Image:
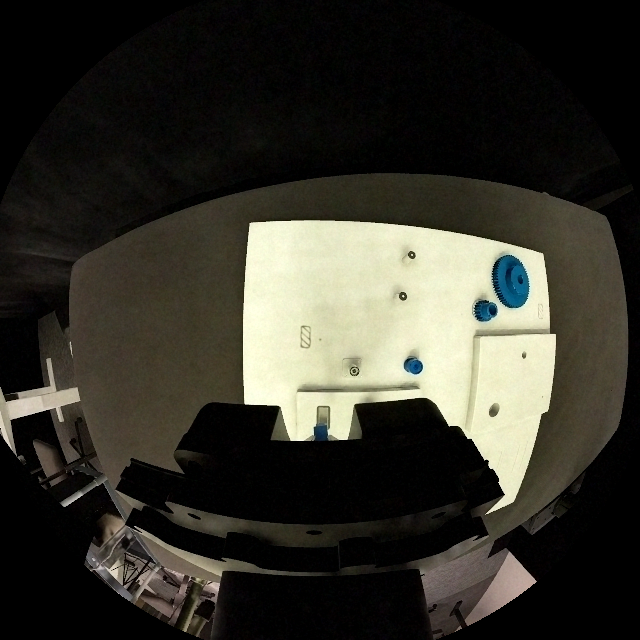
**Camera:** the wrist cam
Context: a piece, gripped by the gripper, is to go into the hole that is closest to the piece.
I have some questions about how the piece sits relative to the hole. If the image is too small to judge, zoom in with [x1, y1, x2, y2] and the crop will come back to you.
[270, 380, 370, 480]
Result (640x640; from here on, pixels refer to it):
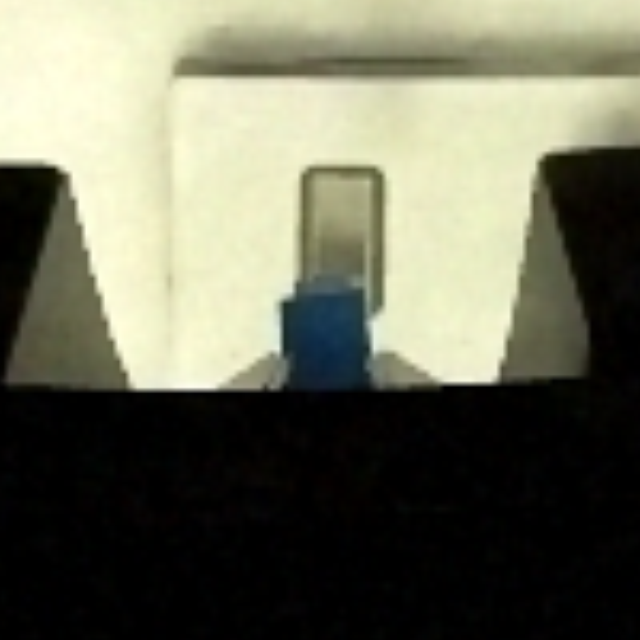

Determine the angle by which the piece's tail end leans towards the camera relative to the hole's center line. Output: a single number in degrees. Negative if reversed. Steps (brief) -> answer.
If it were straight, the piece would be seen about 26° from end-on
It's seen about 22° from end-on
Its tail end leans 26 - 22 = 4° closer to the camera, so its leading end points farther from the camera
Final answer: 4

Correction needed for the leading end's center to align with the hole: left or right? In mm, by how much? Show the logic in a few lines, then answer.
Leading end at (330, 345), hole at (341, 243)
Gap along the axis ≈ 34.5 mm
Pushed straight in, it lands at (329, 242)
Its miss has a component of 12.0 px left
Scale that way ≈ 7.12 px/mm
Offset = 12.0 / 7.12 = 1.7 mm
Final answer: right, 1.7 mm

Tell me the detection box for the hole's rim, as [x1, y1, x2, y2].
[314, 179, 370, 305]

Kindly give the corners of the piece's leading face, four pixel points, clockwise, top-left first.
(292, 279), (349, 273), (368, 409), (312, 415)

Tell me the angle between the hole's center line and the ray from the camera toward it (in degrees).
22°

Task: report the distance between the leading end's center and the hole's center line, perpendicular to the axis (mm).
1.7 mm
